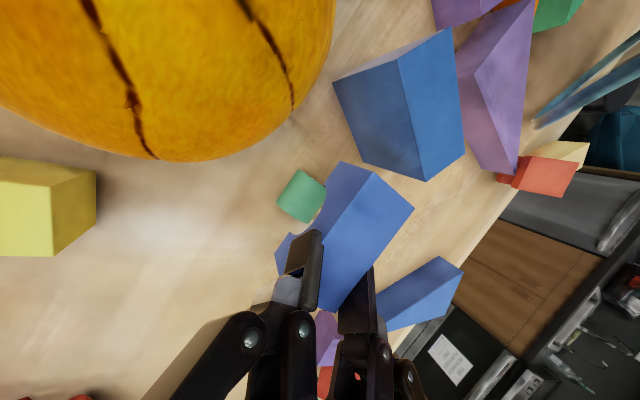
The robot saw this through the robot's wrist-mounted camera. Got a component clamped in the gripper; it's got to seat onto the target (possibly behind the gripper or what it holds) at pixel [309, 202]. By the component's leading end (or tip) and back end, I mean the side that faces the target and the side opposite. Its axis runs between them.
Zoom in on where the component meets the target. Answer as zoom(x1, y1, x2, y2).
zoom(220, 110, 420, 310)
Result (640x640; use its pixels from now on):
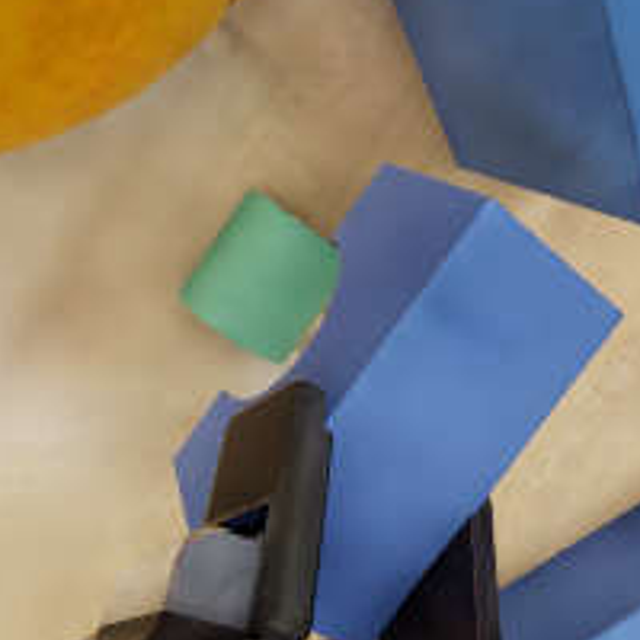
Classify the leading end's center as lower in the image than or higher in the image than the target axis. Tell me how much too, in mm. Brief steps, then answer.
Leading end at [341, 353], target at [287, 296]
Gap along the axis ≈ 34.4 mm
Pushed straight on, it lands at [287, 297]
Its miss has a component of 0.5 px down in the image
Scale that way ≈ 3.58 px/mm
Offset = 0.5 / 3.58 = 0.1 mm
Final answer: 0.1 mm lower
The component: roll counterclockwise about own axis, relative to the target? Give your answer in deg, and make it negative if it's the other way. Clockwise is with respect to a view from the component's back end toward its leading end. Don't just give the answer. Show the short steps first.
Across its leading end, its midline runs from [241, 491] to [444, 210]
Matched to the target, that would run from [243, 492] to [443, 208]
So it's rolled about 1° clockwise
Final answer: -1
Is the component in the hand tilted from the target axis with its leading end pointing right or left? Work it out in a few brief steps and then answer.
Leading end at [341, 353]
30 mm back along its center line: [402, 423]
If it were straight, that would be at [410, 426]
The difference has a component of 7.9 px left
At about 5.21 px/mm, that's 7.9 / 5.21 = 1.5 mm
Its back end leans asin(1.5 / 30) = 3° that way, so its leading end points right
Final answer: right
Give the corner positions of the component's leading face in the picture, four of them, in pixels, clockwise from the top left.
[383, 159], [499, 254], [304, 519], [170, 459]
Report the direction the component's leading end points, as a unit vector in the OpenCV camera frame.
[-0.33, -0.31, 0.89]
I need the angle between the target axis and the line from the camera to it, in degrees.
29
